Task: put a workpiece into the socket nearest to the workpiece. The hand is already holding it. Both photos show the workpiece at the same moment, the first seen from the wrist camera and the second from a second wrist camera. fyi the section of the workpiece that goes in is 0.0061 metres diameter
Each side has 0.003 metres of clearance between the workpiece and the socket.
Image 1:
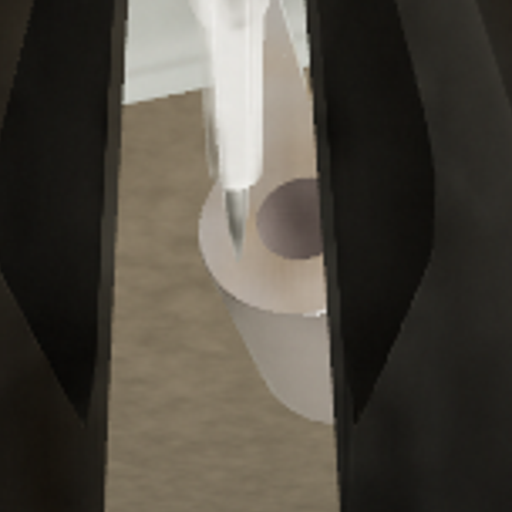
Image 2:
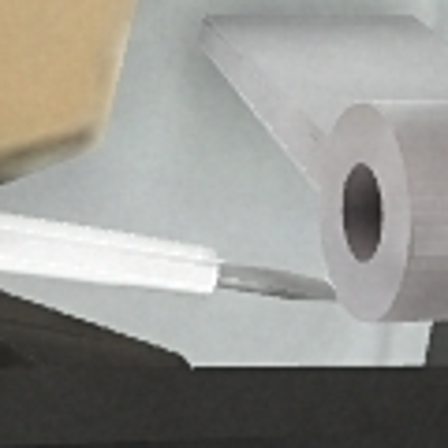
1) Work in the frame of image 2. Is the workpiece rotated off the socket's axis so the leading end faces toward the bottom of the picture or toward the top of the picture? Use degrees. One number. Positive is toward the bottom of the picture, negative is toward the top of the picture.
+10
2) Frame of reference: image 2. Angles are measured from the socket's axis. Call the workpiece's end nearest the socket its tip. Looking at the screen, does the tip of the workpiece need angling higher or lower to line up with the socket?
Higher
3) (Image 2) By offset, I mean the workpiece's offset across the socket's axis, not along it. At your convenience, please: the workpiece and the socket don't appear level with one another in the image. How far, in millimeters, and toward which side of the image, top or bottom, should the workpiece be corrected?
Toward the top, 9.4 mm
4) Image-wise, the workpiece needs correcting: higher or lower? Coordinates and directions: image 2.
Higher
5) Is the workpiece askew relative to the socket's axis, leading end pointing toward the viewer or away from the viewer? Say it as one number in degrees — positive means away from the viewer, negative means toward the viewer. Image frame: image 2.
+7
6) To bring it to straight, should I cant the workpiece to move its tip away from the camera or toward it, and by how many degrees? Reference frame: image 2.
Tip toward the camera, 7°
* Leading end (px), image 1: (237, 247)
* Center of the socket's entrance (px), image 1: (303, 217)
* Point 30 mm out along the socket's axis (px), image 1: (250, 73)
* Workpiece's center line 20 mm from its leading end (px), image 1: (234, 150)
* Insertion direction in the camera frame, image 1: [0.24, 0.64, 0.73]
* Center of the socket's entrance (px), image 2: (361, 212)
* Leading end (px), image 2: (331, 291)
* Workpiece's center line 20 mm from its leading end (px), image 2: (181, 269)
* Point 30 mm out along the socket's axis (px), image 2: (122, 220)
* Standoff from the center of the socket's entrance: 4.5 mm
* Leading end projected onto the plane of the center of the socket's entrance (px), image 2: (365, 289)
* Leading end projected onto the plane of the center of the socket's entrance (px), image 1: (246, 264)
